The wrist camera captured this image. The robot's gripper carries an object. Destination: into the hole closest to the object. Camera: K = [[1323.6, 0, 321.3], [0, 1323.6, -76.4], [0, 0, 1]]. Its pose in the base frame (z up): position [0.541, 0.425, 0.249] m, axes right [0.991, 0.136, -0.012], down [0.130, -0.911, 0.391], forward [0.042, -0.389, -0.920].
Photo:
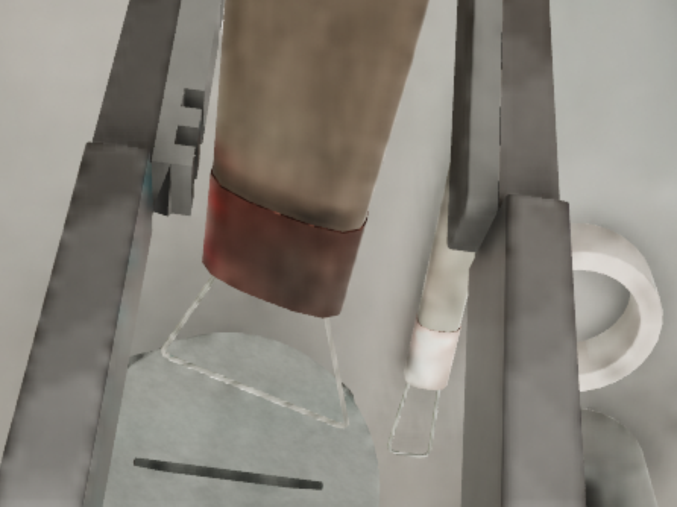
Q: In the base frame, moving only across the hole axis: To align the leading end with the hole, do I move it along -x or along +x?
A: -x
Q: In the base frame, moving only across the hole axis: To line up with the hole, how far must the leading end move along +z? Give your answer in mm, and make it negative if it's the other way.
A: 4
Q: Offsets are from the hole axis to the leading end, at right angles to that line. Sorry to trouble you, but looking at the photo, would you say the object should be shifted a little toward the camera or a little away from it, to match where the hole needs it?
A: toward
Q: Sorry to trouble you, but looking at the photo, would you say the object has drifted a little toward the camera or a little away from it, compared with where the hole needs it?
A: away
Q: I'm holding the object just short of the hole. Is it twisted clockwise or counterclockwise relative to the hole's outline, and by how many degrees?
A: Clockwise, 15 degrees.
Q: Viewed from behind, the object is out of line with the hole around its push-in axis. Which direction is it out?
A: Clockwise
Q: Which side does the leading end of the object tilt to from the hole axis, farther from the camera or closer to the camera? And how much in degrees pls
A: 1 degree farther
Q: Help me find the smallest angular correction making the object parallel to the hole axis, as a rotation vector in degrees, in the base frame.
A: [-1, 0, 0]
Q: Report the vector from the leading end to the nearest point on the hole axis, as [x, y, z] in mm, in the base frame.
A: [-2.3, -1.6, 3.8]
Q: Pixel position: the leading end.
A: [252, 392]
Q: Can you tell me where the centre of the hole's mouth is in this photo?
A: [228, 474]
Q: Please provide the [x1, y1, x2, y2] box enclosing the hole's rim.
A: [133, 458, 323, 489]
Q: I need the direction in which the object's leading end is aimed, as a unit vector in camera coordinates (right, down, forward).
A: [-0.12, 0.68, 0.72]
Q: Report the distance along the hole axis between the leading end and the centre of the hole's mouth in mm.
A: 34 mm
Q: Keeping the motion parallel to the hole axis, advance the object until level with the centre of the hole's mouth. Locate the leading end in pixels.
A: [240, 457]
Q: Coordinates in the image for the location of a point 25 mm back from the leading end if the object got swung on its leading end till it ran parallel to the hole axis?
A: [263, 336]
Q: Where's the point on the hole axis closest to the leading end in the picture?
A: [239, 410]
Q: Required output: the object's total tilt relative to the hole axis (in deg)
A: 1
